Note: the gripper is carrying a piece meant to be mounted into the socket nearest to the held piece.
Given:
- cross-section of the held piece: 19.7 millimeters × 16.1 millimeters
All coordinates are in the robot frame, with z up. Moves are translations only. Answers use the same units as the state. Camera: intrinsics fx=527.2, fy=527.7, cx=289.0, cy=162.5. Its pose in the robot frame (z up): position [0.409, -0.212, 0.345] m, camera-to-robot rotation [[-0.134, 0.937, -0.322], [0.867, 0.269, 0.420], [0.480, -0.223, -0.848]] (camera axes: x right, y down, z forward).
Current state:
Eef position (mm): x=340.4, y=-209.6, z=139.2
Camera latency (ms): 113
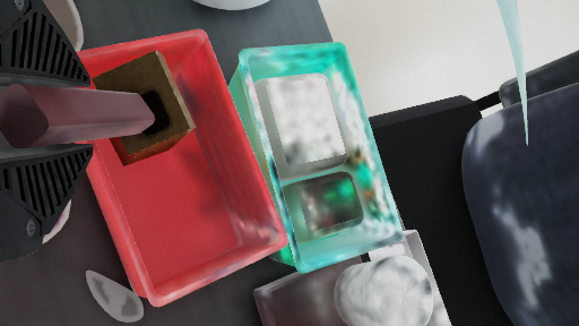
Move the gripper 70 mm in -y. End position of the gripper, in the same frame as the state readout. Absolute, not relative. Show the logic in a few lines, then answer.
Now at x=340.4, y=-209.6, z=139.2
Move by x=0.0, y=-70.0, z=0.0
x: 340.4 + 0.0 = 340.4
y: -209.6 - 70.0 = -279.6
z: 139.2 + 0.0 = 139.2
So: x=340.4, y=-279.6, z=139.2
